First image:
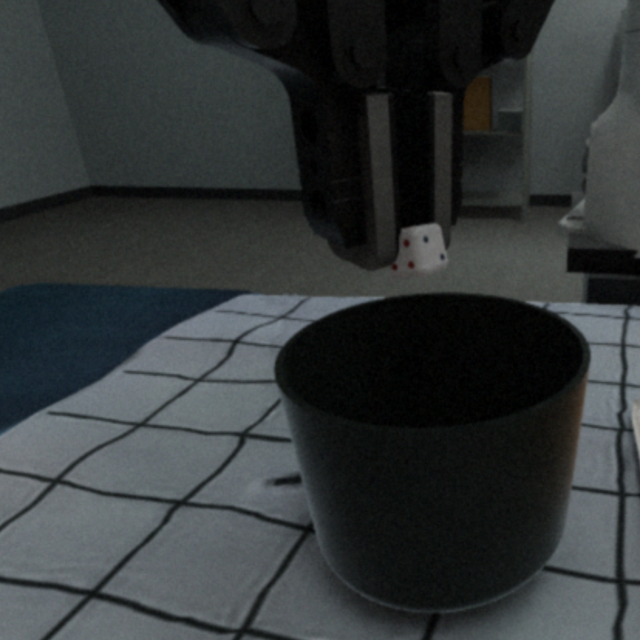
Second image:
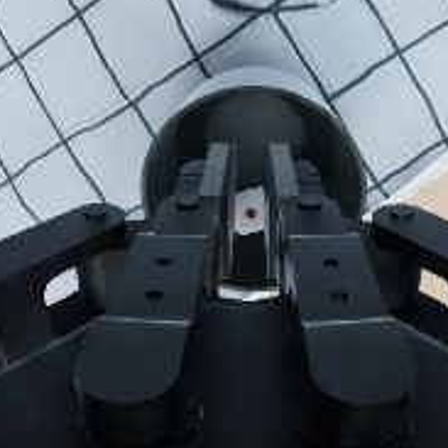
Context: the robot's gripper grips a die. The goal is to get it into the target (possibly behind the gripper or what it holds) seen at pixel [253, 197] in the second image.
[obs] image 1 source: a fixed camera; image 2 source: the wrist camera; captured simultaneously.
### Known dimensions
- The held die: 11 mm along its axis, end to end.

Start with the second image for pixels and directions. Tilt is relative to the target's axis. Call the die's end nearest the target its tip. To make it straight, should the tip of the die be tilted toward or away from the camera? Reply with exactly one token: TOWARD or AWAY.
TOWARD

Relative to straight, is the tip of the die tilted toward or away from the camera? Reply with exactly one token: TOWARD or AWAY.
AWAY

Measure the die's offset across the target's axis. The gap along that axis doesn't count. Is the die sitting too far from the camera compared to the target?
No

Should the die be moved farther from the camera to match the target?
Yes

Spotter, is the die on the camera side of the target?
Yes

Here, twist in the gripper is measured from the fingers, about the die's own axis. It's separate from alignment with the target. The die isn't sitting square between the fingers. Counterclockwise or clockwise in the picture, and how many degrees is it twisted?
Counterclockwise, 17°
